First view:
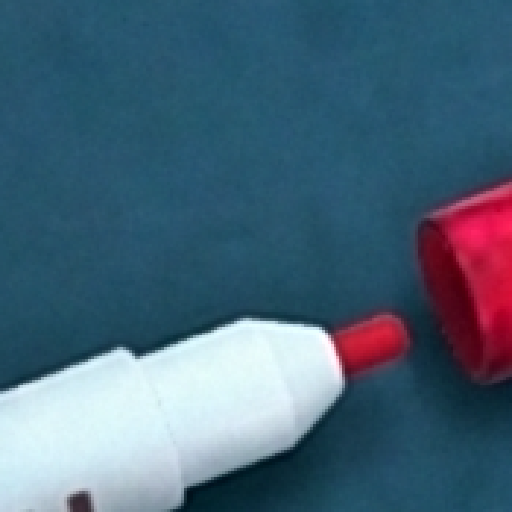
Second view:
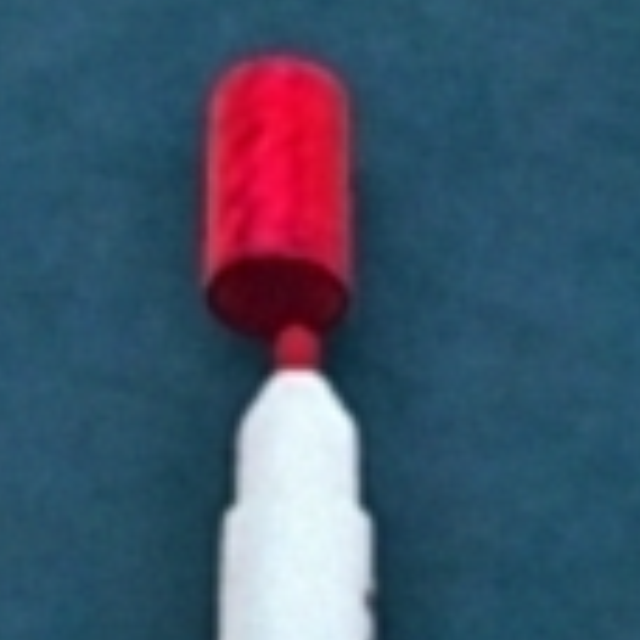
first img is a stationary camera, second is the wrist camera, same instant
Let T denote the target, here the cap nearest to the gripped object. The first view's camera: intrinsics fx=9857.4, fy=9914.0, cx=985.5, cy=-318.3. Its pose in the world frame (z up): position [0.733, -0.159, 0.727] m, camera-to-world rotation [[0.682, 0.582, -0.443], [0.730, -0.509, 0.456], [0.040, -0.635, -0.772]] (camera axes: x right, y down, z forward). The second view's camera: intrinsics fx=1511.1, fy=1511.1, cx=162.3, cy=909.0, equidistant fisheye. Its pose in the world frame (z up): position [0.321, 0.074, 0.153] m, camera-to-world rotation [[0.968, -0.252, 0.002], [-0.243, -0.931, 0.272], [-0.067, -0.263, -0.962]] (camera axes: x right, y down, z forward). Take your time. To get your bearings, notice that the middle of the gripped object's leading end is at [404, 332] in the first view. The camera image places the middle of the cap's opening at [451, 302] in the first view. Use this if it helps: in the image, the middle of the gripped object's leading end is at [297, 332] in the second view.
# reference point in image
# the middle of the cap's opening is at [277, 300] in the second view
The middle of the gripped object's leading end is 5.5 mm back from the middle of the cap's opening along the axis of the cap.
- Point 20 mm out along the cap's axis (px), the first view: [242, 380]
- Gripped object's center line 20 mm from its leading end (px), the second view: [297, 491]
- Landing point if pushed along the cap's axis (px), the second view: [297, 292]
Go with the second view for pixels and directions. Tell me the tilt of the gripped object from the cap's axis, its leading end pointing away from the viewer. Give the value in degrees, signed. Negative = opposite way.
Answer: 0.5
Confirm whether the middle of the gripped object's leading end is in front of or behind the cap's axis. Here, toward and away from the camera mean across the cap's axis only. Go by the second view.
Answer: In front
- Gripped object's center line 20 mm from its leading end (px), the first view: [193, 411]
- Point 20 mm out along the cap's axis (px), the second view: [274, 453]
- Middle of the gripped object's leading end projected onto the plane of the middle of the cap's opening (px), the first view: [462, 310]
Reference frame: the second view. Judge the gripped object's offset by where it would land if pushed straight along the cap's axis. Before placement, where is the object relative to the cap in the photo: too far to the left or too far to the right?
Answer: It's too far to the right.
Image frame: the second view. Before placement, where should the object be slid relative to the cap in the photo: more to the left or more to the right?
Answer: It should be slid more to the left.
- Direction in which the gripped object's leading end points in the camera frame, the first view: [0.89, -0.32, 0.32]
